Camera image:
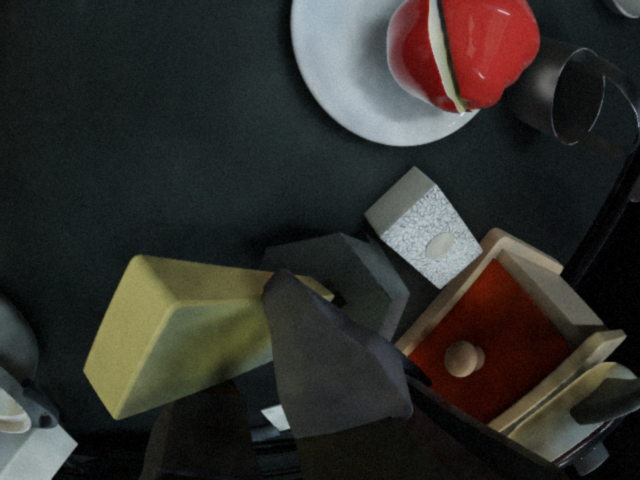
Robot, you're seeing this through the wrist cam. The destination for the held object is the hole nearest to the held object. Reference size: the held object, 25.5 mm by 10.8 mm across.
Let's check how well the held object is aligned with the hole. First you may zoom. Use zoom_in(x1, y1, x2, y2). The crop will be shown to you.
zoom_in(0, 90, 390, 480)
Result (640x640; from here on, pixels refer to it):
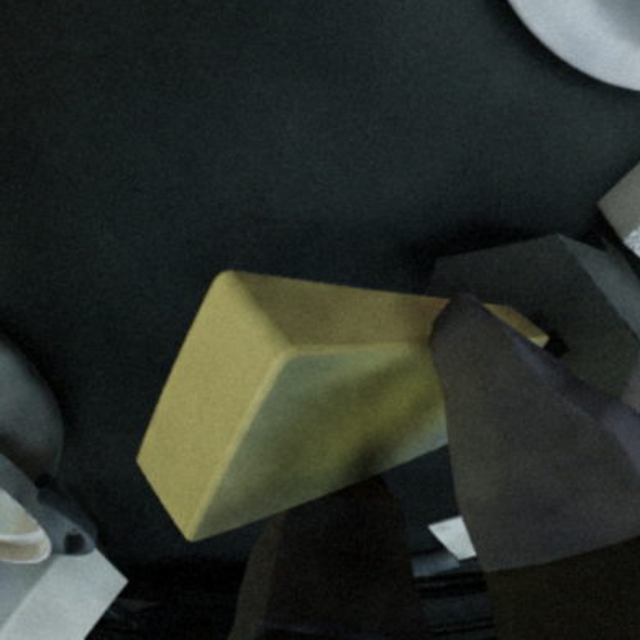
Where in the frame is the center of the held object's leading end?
(496, 368)
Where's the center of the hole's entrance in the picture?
(507, 363)
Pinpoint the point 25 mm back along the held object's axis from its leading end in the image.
(444, 378)
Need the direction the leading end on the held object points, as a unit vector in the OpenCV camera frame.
[0.30, 0.14, 0.94]
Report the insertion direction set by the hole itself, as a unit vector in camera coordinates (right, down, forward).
[0.39, 0.11, 0.91]
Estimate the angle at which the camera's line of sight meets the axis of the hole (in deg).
26
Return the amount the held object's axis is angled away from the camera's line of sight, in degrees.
21
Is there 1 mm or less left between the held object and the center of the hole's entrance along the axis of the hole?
No
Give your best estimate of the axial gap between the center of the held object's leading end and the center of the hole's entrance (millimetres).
6
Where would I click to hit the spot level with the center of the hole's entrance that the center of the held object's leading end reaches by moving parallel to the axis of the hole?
(508, 365)
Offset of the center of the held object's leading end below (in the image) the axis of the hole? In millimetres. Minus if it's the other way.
0
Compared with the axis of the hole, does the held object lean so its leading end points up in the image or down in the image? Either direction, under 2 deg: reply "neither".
neither
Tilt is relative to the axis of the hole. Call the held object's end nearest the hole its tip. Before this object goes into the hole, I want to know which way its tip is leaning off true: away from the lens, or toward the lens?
Away from the lens
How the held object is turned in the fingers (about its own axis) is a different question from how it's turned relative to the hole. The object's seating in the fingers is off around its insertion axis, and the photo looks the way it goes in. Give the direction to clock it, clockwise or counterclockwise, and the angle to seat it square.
clockwise, 15°
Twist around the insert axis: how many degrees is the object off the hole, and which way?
15°, counterclockwise
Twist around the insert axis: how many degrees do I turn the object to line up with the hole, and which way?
15°, clockwise
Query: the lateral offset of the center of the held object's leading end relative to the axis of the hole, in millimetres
0
